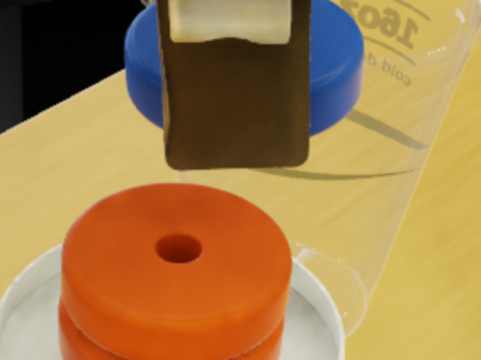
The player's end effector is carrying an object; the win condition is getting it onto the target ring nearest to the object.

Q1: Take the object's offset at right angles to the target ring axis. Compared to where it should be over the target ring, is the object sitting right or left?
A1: right

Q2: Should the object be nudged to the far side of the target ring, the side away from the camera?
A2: No

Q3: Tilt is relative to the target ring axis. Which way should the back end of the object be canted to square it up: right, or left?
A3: It should be canted right.

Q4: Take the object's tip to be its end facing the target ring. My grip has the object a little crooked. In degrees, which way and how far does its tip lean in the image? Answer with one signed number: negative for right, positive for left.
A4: -4.7°

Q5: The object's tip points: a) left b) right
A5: b
